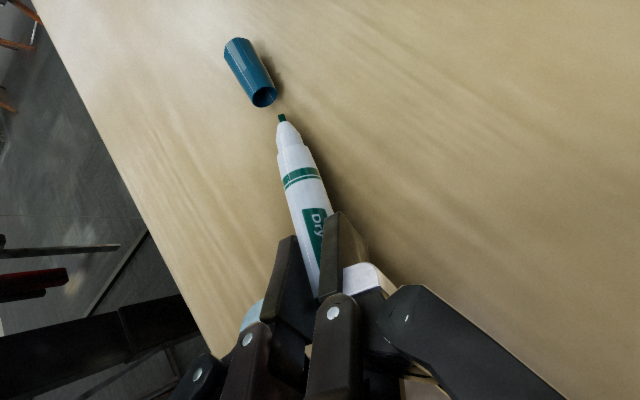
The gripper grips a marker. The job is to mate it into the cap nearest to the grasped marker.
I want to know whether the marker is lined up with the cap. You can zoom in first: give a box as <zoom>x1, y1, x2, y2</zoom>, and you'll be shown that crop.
<zoom>210, 70, 320, 180</zoom>
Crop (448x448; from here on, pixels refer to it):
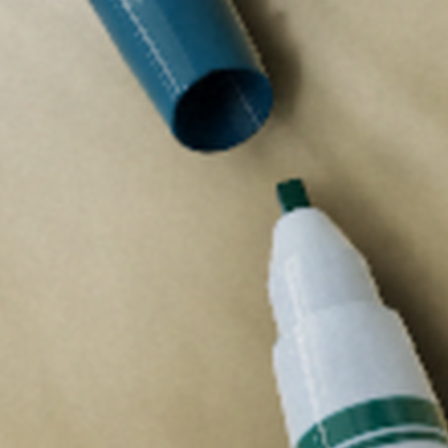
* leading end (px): (285, 181)
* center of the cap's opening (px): (222, 111)

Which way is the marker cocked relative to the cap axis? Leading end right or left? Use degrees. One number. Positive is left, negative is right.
-10

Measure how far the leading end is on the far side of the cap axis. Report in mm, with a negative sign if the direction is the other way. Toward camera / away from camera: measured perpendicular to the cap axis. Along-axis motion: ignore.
2.6

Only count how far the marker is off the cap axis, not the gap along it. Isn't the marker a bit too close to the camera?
No
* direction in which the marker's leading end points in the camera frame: [-0.30, -0.88, 0.36]
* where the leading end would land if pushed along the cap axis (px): (246, 114)

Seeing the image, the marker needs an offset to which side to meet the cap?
The left
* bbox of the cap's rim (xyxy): [173, 68, 270, 151]
